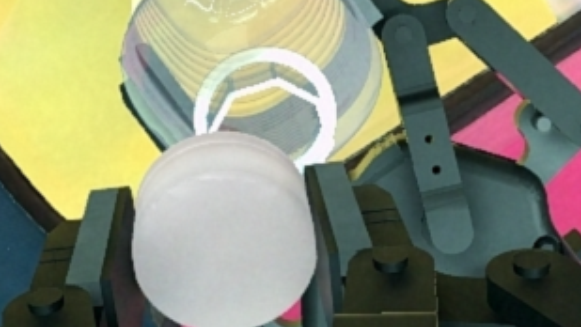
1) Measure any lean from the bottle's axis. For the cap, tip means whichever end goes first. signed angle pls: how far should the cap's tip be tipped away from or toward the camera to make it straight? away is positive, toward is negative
+4.9°
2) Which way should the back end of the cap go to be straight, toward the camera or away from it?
Toward the camera, by 4.9°.
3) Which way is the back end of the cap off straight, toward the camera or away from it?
Away from the camera, by 4.9°.
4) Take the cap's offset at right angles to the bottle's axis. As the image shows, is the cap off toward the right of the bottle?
No
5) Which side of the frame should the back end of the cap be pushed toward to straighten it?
Right
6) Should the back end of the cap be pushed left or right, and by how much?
Right, 2.0°
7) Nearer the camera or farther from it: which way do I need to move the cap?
Nearer the camera.
